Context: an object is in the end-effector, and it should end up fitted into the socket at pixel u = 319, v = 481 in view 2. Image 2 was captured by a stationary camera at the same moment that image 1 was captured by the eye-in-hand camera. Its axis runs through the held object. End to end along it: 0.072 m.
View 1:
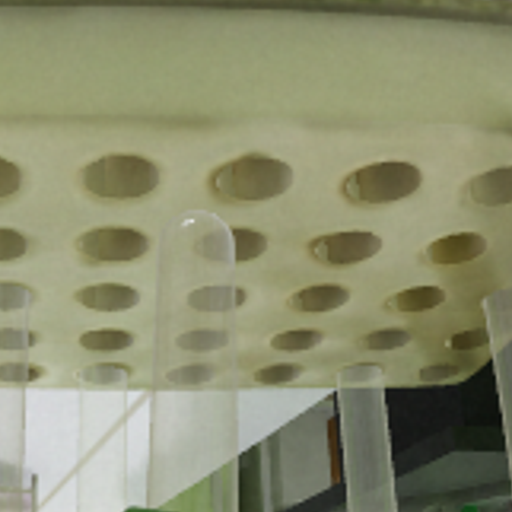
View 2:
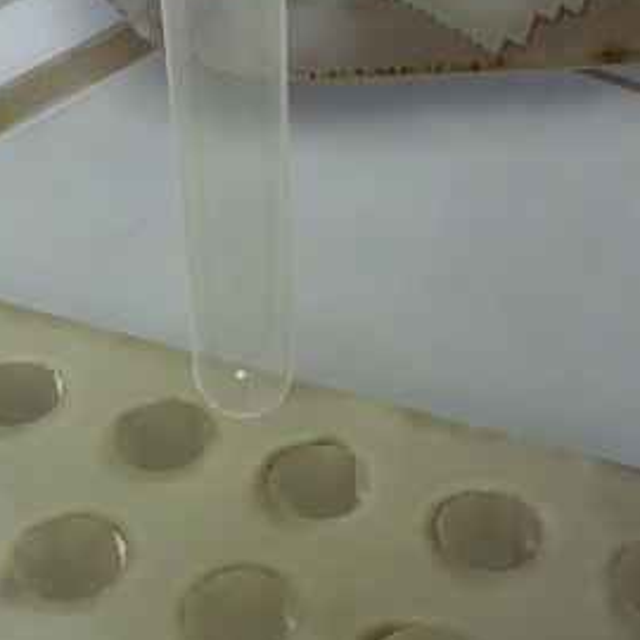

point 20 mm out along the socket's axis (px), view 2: (321,350)
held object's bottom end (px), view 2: (246,408)
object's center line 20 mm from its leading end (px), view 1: (195,333)
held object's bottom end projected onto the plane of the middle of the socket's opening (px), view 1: (194,175)
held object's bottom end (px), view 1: (196,217)
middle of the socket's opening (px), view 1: (255,179)

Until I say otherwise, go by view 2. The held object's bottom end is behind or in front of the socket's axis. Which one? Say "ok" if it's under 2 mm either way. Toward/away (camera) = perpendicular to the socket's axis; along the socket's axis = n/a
behind

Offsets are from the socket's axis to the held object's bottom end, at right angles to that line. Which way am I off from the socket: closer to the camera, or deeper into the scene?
Deeper into the scene.

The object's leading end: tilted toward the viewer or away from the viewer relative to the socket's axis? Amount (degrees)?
8 degrees toward

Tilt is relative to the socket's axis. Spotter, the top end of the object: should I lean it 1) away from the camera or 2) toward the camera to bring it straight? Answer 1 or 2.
2
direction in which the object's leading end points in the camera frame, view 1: [0.05, -0.82, 0.57]
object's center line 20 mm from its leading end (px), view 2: (237,252)
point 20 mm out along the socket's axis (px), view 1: (265,296)
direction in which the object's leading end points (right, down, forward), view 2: [0.01, 0.75, 0.66]

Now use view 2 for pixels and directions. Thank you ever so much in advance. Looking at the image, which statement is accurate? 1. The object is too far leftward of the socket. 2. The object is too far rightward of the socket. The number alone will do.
1

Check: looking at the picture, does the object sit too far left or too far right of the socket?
Too far left
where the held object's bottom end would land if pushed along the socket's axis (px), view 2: (248,454)
